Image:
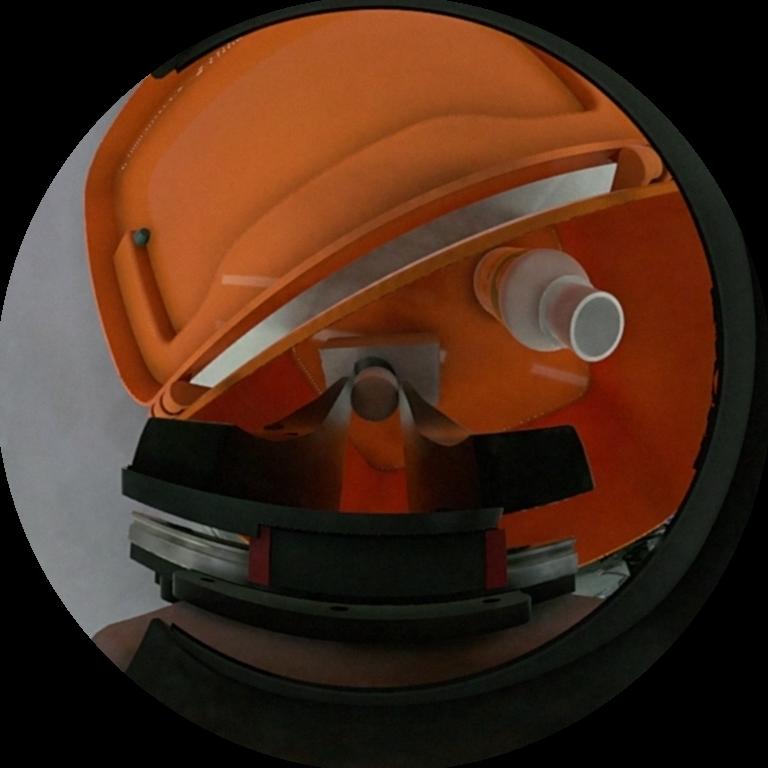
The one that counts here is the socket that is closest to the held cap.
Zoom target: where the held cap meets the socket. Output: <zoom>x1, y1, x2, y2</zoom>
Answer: <zoom>340, 330, 440, 430</zoom>
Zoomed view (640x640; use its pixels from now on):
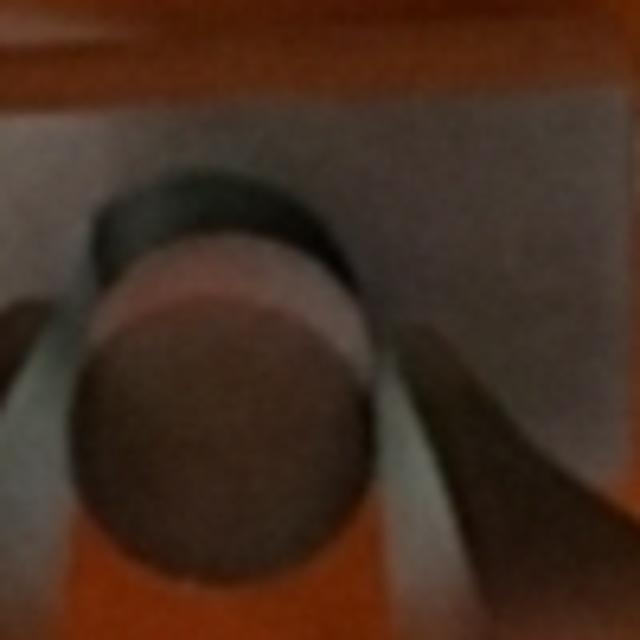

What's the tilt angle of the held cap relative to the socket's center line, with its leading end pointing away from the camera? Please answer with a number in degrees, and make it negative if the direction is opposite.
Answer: 13

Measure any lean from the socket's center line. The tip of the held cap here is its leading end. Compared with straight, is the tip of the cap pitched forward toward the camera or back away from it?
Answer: The tip is pitched back away from the camera.

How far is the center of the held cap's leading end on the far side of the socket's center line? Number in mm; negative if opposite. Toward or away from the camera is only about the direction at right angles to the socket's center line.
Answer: 4.1

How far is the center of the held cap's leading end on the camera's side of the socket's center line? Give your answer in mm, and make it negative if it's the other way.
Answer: -4.1

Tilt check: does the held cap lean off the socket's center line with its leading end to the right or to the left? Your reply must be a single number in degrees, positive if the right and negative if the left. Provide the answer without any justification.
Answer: -2
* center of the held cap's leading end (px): [228, 377]
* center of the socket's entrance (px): [210, 306]
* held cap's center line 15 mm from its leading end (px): [221, 430]
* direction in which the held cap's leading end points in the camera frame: [0.01, -0.29, 0.96]
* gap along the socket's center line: 5.1 mm
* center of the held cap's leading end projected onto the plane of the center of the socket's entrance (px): [235, 351]
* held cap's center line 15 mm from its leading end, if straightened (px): [204, 460]
